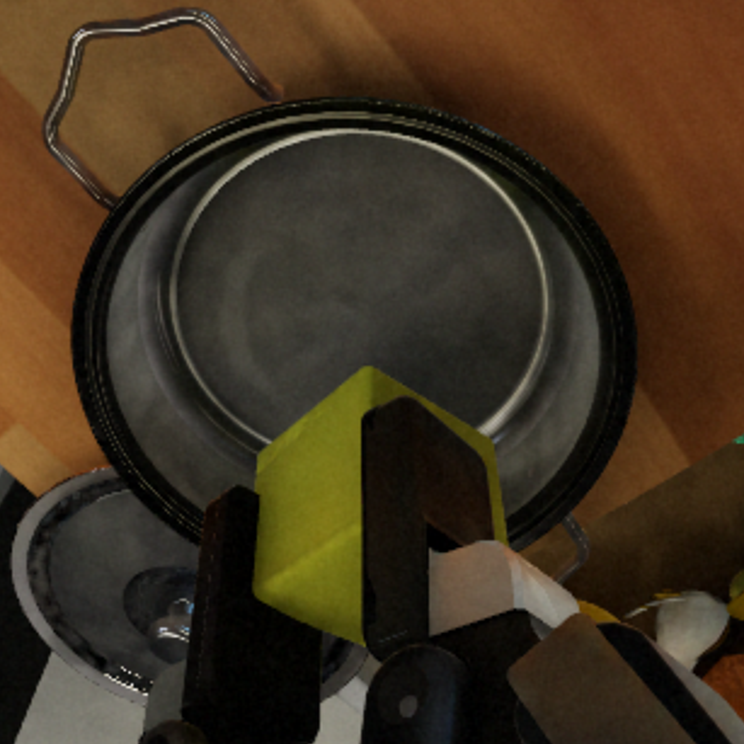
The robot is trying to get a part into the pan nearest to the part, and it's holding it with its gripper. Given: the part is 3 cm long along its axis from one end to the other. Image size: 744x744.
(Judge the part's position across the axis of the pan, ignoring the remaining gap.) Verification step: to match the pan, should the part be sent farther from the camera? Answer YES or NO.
NO
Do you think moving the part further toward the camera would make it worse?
No
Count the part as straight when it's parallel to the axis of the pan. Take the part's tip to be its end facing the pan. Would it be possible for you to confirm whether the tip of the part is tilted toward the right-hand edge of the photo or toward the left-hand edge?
It is tilted toward the left-hand edge.
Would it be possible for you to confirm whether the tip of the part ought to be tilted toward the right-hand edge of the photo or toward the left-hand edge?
It ought to be tilted toward the right-hand edge.
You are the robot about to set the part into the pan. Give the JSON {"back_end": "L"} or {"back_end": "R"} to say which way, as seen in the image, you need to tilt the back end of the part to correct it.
{"back_end": "L"}
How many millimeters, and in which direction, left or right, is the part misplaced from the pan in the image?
5.3 mm, right
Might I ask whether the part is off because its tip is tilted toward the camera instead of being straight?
Yes
